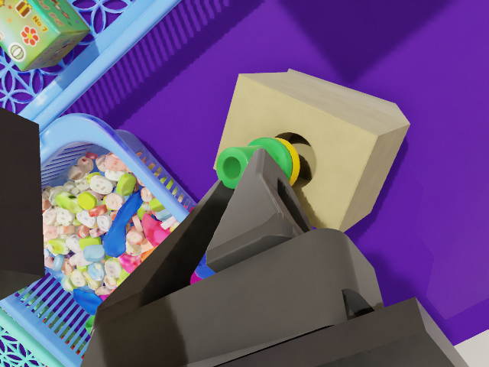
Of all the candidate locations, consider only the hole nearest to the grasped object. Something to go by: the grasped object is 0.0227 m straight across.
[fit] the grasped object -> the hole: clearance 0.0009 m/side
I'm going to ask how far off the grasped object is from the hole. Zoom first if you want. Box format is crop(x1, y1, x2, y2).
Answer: crop(210, 100, 370, 260)
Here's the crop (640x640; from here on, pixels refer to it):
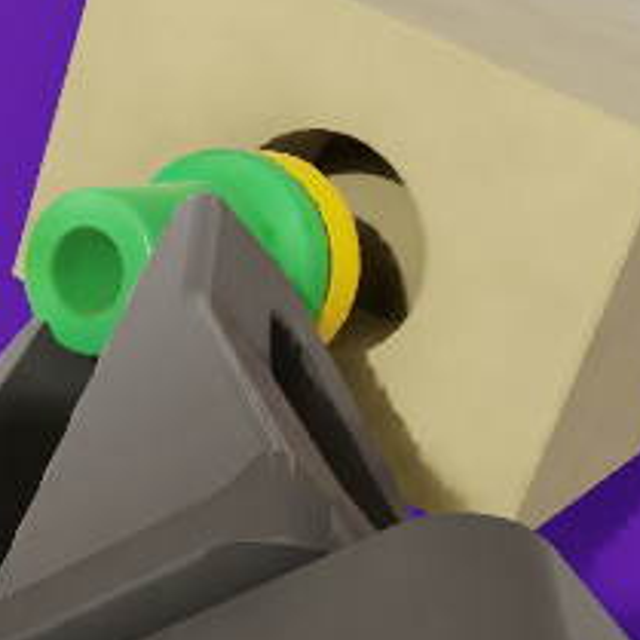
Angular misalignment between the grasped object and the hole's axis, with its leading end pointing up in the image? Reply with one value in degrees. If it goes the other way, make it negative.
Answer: -8
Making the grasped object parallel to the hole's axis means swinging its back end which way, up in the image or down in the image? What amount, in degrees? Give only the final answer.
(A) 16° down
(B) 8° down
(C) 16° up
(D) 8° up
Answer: B
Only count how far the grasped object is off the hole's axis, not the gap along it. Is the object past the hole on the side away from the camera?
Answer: Yes
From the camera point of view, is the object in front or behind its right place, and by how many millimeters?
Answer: Behind, 2.6 mm
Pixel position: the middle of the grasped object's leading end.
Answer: (266, 259)
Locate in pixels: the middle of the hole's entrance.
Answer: (319, 244)
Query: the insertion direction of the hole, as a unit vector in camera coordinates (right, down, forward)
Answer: [0.56, -0.21, 0.80]
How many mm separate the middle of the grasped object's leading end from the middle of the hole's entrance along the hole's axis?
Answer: 6.9 mm
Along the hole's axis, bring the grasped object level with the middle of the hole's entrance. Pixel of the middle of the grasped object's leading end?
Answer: (299, 248)
